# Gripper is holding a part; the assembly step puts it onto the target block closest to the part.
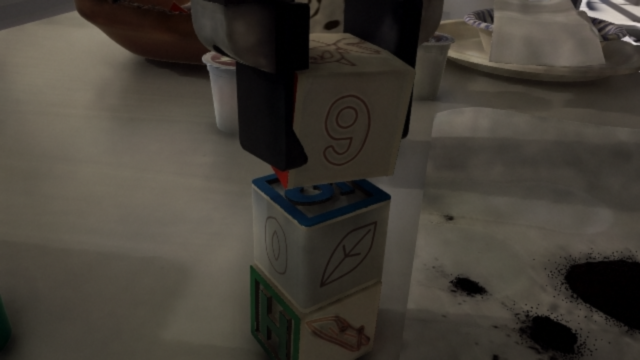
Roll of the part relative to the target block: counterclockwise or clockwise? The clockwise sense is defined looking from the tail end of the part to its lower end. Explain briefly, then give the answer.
Across its lower end, its midline runs from (267,161) to (367,150)
Matched to the target block, that would run from (272,166) to (361,145)
So it's rolled about 12° clockwise
So: clockwise
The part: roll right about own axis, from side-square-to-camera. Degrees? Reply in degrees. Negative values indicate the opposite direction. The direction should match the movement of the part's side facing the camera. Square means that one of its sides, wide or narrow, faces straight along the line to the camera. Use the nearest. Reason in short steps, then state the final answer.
Across its lower end, its midline runs from (267,161) to (367,150)
Square to the camera, that would run from (265,148) to (373,162)
So it's rolled about 26° right
So: 26
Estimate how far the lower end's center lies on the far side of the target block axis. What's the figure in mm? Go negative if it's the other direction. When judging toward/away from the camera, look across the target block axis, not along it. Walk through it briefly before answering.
Lower end at (319,155), target block at (320,187)
Gap along the axis ≈ 10.2 mm
Pushed straight on, it lands at (318,188)
Its miss has a component of 0.6 px towards the camera
Scale that way ≈ 1.7 px/mm
Offset = 0.6 / 1.7 = 0.4 mm
So: -0.4
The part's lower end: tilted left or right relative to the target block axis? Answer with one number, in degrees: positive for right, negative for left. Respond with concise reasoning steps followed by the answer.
Lower end at (319,155)
20 mm back along its center line: (328,87)
If it were straight, that would be at (322,85)
The difference has a component of 5.7 px right
At about 3.9 px/mm, that's 5.7 / 3.9 = 1.5 mm
Its tail end leans asin(1.5 / 20) = 4° that way, so its lower end points left
So: -4
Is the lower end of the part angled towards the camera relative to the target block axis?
no
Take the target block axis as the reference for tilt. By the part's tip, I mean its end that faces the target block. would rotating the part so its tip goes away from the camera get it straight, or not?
no
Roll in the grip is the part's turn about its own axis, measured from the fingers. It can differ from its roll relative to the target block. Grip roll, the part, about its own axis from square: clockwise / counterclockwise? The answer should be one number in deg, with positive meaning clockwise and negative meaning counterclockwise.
15
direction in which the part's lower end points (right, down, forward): [-0.11, 0.85, 0.52]
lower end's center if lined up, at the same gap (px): (321,155)
